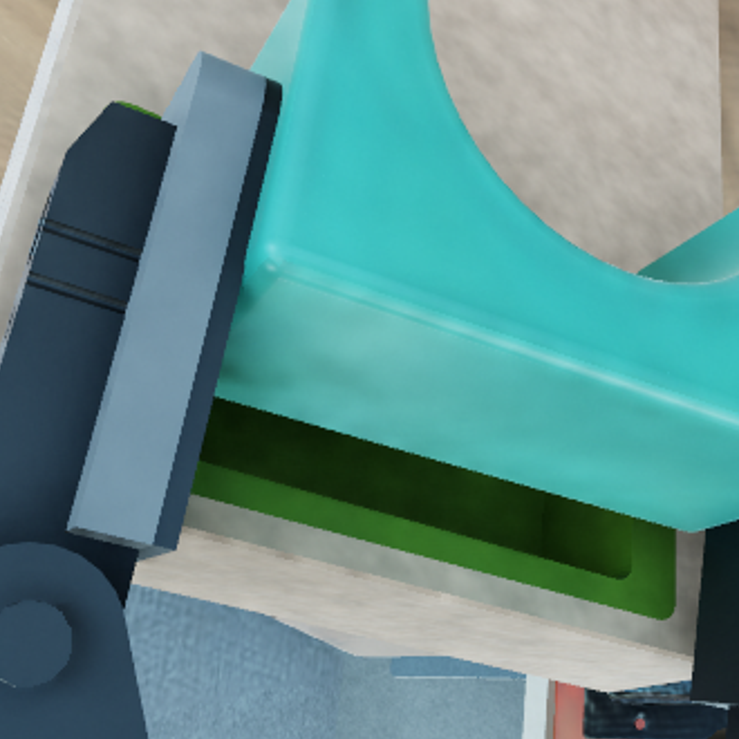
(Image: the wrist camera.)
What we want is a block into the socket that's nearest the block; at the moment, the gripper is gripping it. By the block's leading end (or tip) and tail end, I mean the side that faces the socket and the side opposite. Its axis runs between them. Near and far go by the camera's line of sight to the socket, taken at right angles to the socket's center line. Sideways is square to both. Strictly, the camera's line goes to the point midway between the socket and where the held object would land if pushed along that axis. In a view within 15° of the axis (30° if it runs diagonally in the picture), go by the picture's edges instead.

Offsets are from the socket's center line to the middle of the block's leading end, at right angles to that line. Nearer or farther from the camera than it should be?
farther
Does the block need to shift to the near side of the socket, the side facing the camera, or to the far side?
near
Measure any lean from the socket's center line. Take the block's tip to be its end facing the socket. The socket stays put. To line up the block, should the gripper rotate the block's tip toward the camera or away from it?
Rotate the tip 5° toward the camera.
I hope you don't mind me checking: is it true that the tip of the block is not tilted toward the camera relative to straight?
Yes
